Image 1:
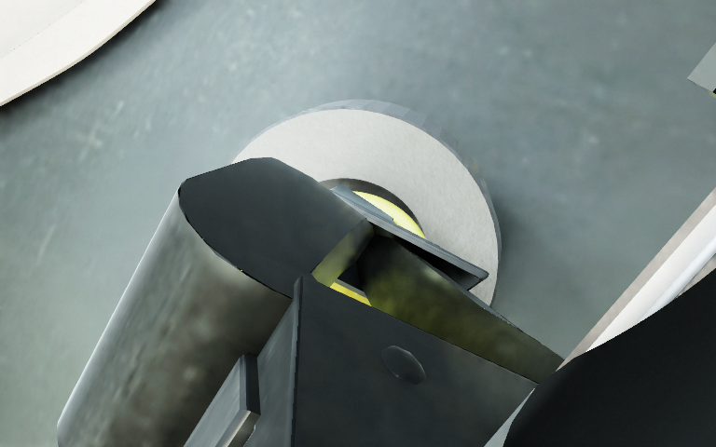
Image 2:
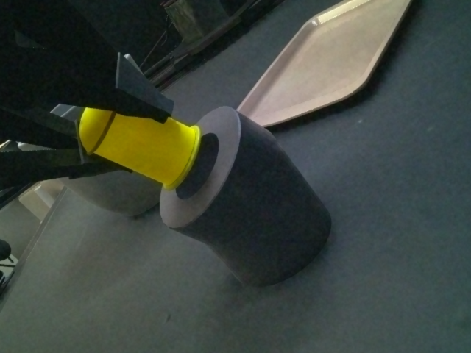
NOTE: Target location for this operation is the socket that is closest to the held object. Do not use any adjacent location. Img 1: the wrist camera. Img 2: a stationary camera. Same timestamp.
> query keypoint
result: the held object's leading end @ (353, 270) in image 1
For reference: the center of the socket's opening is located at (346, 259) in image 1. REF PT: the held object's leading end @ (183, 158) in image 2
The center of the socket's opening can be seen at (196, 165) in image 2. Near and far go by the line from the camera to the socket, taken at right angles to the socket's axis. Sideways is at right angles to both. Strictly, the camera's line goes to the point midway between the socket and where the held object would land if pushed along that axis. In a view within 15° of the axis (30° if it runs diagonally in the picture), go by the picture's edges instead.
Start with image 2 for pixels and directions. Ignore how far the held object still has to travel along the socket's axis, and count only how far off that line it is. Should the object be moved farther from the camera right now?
Yes
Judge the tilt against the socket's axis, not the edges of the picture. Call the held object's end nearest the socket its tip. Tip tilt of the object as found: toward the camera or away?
As found, the tip is tilted 4.5° toward the camera.
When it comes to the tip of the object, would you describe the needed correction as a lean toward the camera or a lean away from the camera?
Away
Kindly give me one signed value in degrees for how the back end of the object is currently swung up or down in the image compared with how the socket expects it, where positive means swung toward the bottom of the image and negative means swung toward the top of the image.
+2.1°
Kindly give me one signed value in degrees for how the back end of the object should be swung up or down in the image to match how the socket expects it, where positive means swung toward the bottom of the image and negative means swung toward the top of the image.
-2.1°
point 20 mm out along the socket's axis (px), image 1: (330, 289)
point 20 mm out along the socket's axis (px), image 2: (162, 147)
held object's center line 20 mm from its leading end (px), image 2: (145, 140)
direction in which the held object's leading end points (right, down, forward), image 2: [0.82, 0.39, 0.42]
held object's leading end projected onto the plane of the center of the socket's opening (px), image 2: (198, 166)
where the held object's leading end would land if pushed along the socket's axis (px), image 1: (359, 258)
